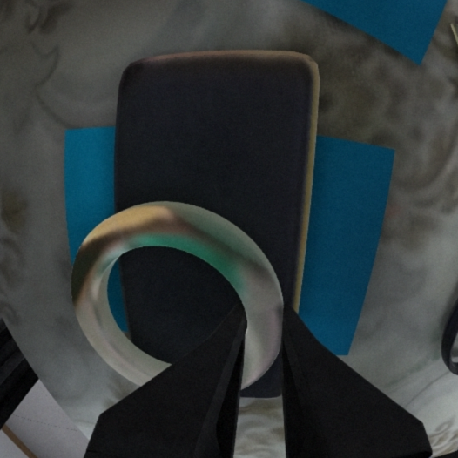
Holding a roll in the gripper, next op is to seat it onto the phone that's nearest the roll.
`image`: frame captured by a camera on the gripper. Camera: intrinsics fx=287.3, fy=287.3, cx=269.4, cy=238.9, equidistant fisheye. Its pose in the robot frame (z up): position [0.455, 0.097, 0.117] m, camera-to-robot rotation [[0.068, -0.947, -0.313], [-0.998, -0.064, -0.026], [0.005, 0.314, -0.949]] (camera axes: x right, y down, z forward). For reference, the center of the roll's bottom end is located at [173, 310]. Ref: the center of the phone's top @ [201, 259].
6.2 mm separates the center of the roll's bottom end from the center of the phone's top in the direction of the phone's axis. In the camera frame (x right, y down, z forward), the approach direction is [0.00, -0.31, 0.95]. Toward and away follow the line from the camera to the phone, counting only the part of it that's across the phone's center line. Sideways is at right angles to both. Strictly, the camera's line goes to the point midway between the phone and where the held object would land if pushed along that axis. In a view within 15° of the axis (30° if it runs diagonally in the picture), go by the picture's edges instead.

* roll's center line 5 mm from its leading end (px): [170, 316]
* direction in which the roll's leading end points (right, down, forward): [-0.01, -0.30, 0.95]
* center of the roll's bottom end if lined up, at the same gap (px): [198, 266]
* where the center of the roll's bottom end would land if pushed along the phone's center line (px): [177, 303]

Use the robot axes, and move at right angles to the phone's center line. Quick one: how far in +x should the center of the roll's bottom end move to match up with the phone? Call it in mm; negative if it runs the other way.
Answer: 21.7

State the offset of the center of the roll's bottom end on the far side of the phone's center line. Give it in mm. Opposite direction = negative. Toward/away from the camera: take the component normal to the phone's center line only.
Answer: 24.6

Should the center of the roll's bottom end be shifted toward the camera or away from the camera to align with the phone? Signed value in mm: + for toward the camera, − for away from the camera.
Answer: 24.6

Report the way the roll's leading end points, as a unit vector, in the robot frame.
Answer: [-0.01, 0.00, -1.00]

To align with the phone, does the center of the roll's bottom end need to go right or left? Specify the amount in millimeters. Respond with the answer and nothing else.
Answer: 0.2 mm right

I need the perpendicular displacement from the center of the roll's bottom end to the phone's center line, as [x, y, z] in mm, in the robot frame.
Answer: [21.7, -11.7, 0.0]

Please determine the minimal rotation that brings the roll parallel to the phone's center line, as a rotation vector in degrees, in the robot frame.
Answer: [0, -1, 0]
